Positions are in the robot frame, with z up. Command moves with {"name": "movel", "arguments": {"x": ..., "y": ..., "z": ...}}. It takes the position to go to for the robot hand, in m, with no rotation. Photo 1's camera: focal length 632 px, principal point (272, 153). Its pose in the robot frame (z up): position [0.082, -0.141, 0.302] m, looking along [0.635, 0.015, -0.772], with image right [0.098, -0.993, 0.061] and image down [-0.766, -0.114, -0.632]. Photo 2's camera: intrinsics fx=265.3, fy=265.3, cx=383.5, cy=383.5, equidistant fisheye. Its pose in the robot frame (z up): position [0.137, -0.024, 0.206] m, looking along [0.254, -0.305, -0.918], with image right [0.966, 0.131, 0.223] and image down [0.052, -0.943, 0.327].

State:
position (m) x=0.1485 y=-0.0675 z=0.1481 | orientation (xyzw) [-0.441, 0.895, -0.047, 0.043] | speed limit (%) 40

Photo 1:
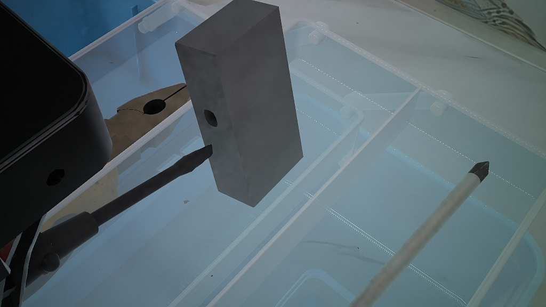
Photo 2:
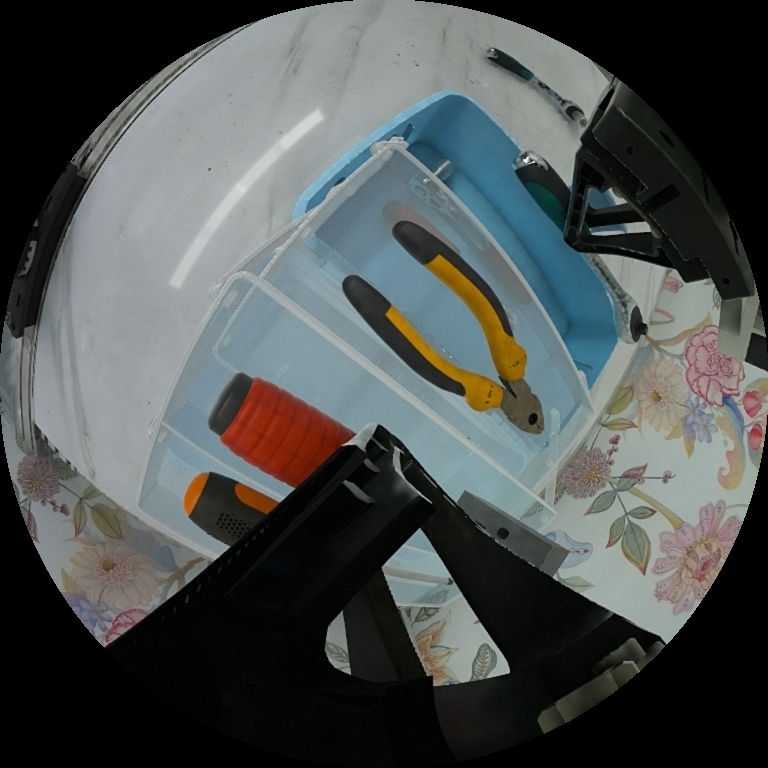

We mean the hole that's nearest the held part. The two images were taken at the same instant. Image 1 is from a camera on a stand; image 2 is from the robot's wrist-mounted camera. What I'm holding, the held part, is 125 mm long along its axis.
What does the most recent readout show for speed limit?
40%
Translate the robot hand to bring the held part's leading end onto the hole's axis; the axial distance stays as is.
{"name": "movel", "arguments": {"x": 0.1508, "y": -0.0638, "z": 0.1564}}
